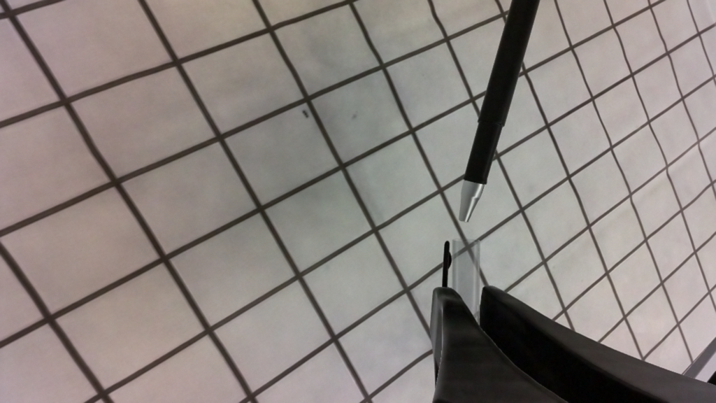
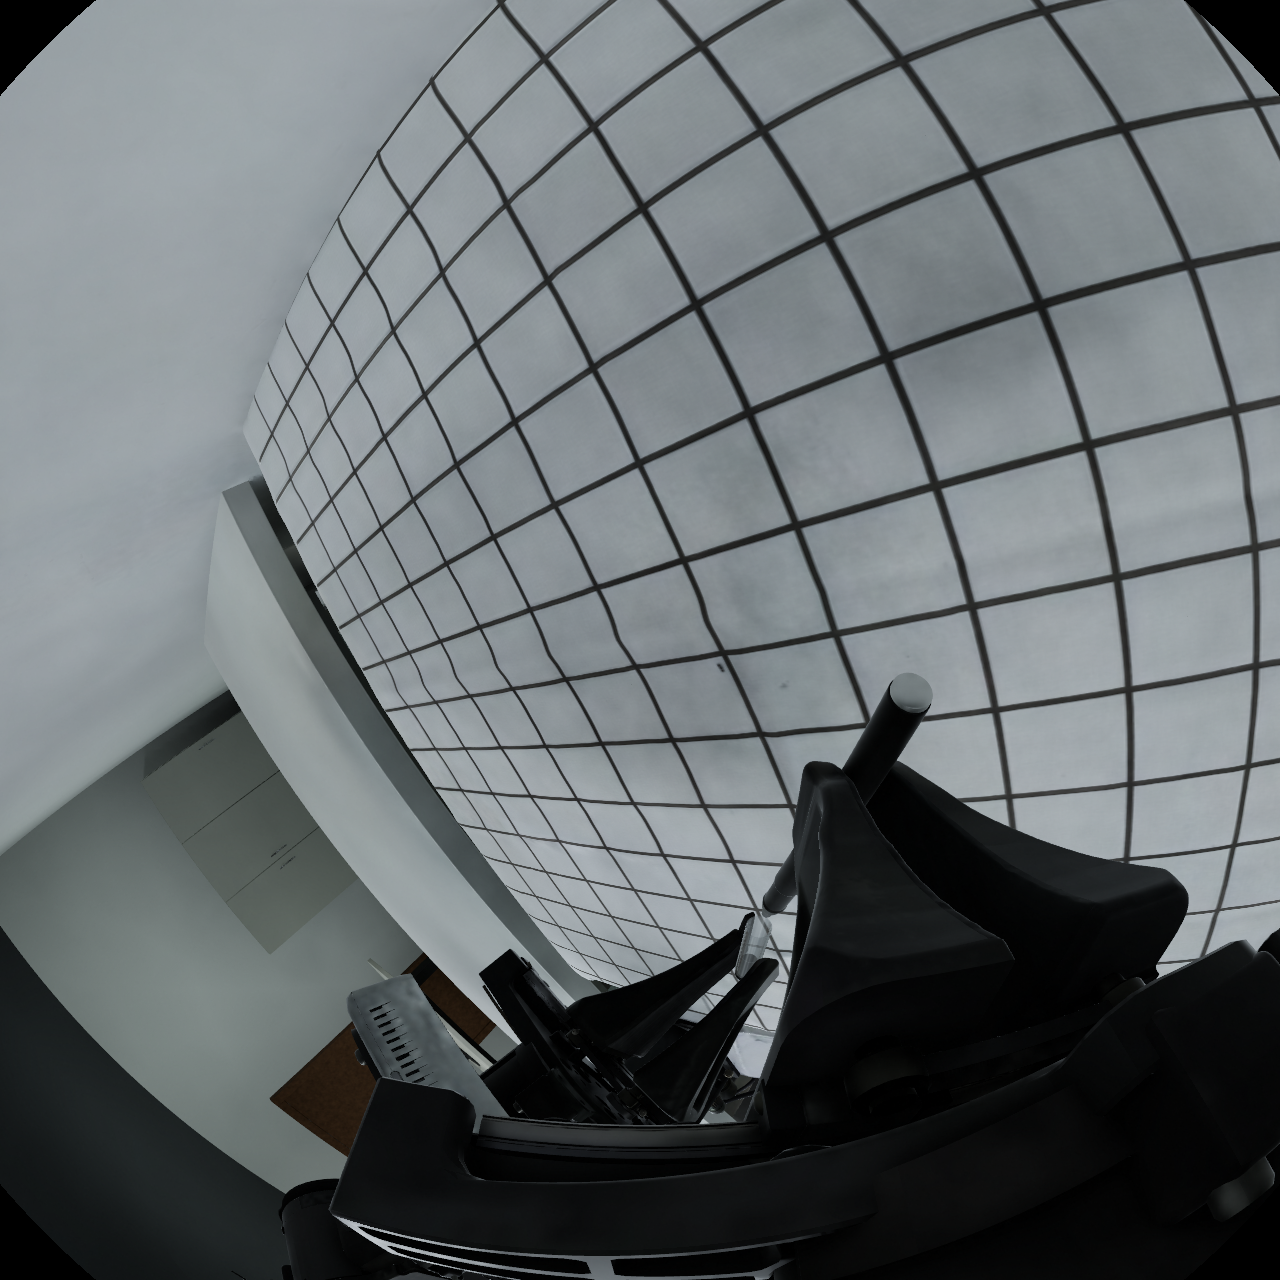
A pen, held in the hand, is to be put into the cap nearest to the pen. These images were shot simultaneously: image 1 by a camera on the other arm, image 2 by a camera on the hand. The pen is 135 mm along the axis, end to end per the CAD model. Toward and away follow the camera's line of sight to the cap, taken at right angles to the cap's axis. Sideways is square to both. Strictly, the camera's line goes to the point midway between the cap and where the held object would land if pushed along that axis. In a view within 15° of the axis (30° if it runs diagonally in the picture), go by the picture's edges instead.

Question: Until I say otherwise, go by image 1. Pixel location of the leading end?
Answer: (463, 221)

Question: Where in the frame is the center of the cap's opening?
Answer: (465, 240)

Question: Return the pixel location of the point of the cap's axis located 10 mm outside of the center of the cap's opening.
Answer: (466, 213)

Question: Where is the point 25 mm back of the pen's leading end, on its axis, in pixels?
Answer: (481, 156)

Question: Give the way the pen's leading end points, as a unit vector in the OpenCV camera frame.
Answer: [-0.22, 0.96, 0.15]

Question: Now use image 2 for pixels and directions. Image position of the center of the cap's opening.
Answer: (759, 926)

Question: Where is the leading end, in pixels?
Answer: (766, 913)

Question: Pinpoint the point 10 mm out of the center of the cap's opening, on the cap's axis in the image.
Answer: (762, 913)

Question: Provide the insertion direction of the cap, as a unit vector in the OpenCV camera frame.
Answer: [0.02, 0.83, 0.55]

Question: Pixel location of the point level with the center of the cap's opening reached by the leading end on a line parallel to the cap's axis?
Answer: (763, 922)

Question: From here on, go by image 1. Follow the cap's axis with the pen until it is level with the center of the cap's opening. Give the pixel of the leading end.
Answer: (462, 239)

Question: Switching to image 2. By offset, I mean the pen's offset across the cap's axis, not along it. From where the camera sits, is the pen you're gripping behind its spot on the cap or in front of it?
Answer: Behind

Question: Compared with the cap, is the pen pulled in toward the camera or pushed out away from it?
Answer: Pushed out

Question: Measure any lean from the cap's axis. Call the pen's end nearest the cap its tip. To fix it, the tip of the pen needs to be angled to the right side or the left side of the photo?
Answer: It needs to be angled to the right side.

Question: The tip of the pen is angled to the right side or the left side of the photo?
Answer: It is angled to the left side.

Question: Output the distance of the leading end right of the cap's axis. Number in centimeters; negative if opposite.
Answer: +0.11

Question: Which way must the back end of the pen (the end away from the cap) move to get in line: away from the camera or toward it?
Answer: Away from the camera

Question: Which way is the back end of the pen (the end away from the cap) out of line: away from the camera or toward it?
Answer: Toward it
